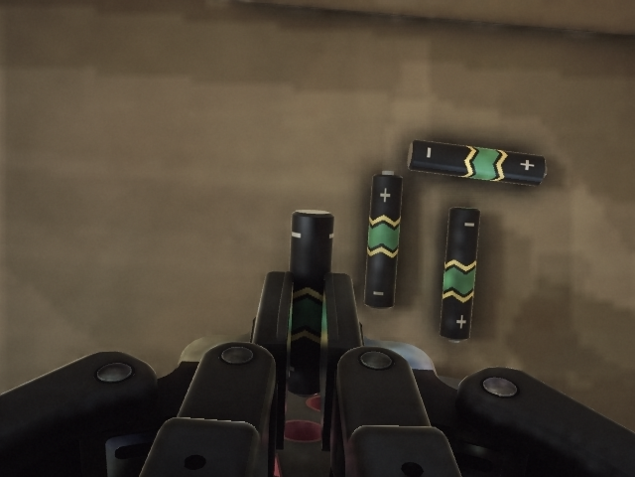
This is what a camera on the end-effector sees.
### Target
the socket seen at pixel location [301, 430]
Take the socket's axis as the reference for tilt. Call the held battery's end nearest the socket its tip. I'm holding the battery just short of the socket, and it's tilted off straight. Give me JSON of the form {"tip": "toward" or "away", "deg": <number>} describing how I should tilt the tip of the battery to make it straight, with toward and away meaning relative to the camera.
{"tip": "toward", "deg": 4}
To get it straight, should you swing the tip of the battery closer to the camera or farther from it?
closer
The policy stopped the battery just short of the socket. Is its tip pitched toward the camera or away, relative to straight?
Its tip is pitched away from the camera.
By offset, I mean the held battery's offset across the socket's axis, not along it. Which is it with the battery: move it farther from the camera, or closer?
Move it closer to the camera, 7.2 mm.
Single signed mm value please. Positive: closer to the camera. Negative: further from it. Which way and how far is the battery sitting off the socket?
-7.2
